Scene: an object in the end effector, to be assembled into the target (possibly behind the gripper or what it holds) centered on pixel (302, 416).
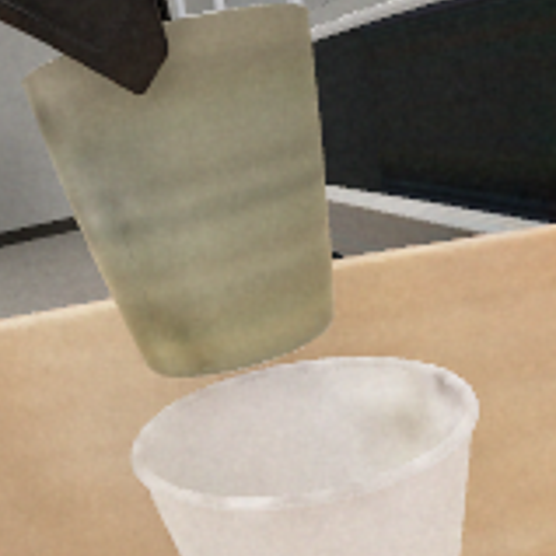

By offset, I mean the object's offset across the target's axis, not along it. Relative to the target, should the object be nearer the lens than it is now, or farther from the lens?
Nearer

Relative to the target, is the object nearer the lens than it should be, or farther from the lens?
Farther

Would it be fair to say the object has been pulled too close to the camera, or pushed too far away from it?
pushed

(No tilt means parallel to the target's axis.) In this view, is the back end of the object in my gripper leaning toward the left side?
Yes

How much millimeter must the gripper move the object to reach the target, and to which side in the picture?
12.3 mm to the right

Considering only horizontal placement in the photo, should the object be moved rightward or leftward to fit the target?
It should be moved rightward.
